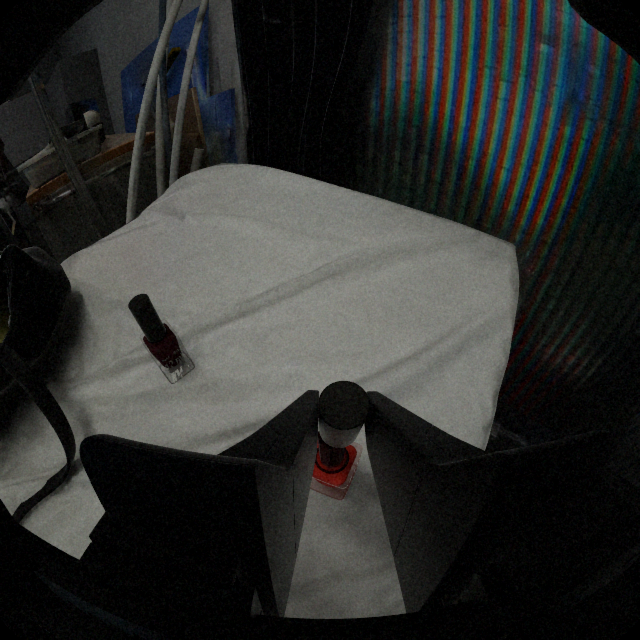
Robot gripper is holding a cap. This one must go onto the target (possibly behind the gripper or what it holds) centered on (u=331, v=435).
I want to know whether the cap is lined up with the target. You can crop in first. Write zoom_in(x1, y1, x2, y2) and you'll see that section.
zoom_in(280, 350, 390, 460)
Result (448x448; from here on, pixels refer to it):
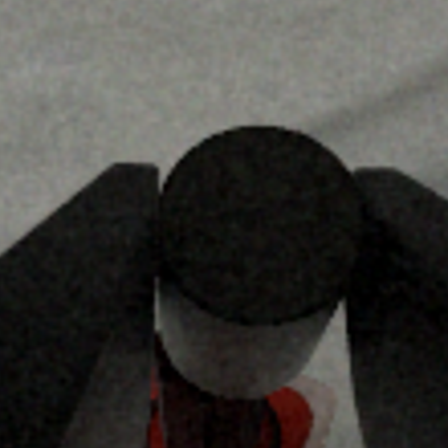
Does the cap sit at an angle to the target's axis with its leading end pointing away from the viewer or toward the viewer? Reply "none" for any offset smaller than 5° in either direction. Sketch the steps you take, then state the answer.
Leading end at [240, 320]
30 mm back along its center line: [258, 237]
If it were straight, that would be at [248, 182]
The difference has a component of 53.1 px toward the viewer
At about 10.58 px/mm, that's 53.1 / 10.58 = 5.0 mm
Its top leans asin(5.0 / 30) = 10° that way, so its leading end points away from the viewer
So: Away
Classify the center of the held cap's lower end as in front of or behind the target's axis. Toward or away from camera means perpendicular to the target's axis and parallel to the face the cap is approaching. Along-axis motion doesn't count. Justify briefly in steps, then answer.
Leading end at [240, 320], target at [210, 348]
Gap along the axis ≈ 3.6 mm
Pushed straight on, it lands at [239, 333]
Its miss has a component of 15.8 px away from the viewer
Scale that way ≈ 8.54 px/mm
Offset = 15.8 / 8.54 = 1.9 mm
So: Behind
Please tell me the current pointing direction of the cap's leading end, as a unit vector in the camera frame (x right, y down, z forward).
[0.01, 0.56, 0.83]
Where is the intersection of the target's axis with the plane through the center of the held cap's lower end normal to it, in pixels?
[211, 336]
